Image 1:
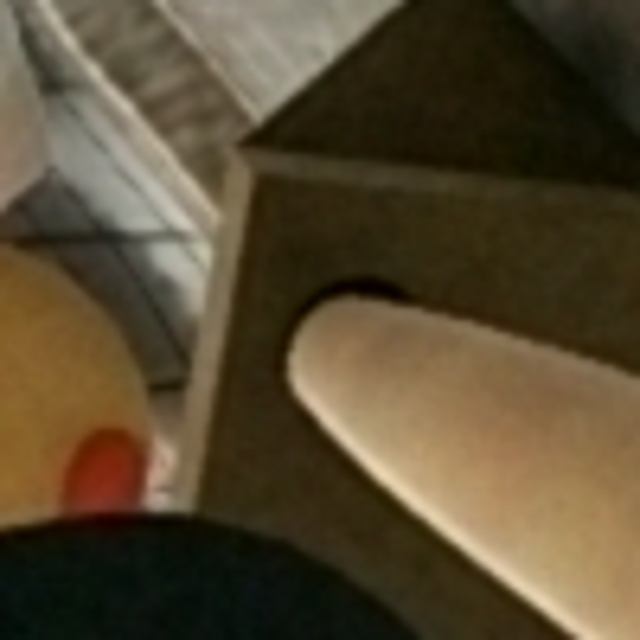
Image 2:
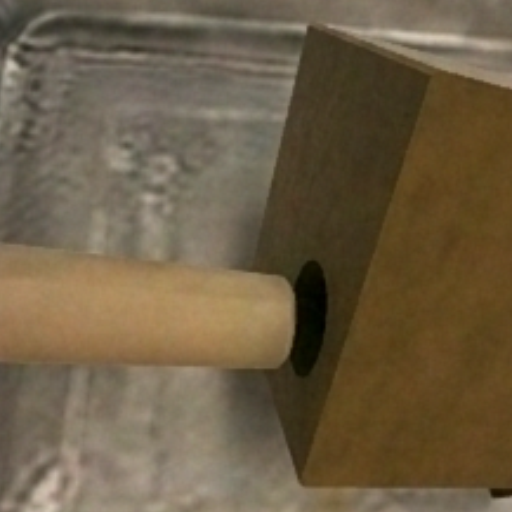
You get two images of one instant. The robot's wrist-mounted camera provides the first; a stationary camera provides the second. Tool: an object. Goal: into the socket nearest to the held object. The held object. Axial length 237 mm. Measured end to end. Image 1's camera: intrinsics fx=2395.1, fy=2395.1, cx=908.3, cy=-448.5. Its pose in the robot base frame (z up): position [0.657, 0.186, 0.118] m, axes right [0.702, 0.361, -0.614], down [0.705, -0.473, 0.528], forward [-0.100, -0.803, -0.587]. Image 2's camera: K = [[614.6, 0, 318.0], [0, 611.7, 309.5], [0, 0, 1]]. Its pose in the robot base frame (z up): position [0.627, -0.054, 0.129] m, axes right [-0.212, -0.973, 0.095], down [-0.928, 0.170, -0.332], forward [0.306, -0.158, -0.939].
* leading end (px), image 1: (348,356)
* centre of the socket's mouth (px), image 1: (362,354)
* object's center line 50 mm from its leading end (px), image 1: (446,410)
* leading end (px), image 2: (286,323)
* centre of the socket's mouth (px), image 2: (305,318)
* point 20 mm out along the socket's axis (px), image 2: (147,302)
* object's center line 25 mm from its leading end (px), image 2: (76,307)
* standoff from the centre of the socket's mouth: 3 mm
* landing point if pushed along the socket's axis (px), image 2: (308,325)
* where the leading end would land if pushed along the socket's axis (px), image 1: (346,352)
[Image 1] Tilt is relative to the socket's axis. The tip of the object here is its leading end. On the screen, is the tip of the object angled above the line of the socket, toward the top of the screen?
No
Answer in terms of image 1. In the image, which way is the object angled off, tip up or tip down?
Tip down
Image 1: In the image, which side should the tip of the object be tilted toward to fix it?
Right
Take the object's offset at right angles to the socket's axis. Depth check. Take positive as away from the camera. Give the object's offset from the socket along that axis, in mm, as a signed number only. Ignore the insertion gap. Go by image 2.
-1
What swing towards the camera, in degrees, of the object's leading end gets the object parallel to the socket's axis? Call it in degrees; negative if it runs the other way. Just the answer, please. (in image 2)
-4.3
